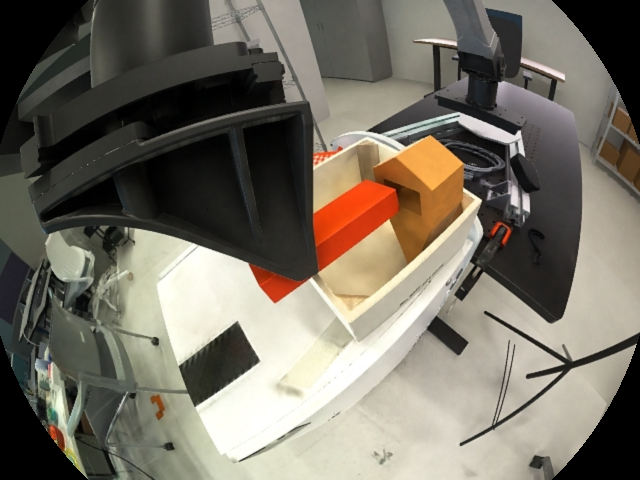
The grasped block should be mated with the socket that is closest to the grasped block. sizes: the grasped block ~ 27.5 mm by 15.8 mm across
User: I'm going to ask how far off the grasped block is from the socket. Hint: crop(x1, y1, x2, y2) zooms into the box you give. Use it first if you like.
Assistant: crop(280, 110, 460, 290)
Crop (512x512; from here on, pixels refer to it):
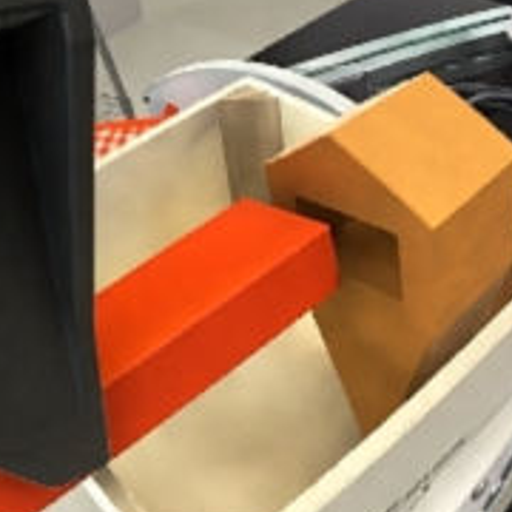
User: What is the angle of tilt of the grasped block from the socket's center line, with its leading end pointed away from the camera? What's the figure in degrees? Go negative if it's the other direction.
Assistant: 1
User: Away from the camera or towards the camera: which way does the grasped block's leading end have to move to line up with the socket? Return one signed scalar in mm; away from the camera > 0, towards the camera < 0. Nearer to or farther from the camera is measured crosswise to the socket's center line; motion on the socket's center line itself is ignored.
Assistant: -7
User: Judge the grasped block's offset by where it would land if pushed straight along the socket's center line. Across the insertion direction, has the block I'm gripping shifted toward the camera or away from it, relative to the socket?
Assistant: It has shifted away from the camera.
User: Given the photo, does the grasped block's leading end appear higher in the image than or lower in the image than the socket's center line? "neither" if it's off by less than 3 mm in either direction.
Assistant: Higher
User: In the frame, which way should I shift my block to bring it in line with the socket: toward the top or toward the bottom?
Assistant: bottom
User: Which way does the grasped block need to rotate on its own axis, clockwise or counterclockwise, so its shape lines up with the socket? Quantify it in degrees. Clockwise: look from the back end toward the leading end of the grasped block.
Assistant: 4° clockwise
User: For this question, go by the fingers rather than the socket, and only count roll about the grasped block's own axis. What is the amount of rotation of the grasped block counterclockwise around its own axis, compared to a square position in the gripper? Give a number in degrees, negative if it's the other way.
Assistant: -5
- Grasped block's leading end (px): (292, 239)
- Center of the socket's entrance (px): (348, 246)
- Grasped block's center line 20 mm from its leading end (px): (225, 286)
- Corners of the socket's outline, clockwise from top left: (293, 194), (397, 235), (403, 303), (307, 256)
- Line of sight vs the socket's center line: 56°
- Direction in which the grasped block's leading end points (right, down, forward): [0.80, -0.56, 0.21]
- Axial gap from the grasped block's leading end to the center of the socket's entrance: 6 mm
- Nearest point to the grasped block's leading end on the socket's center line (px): (329, 260)
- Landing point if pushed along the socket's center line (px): (310, 226)
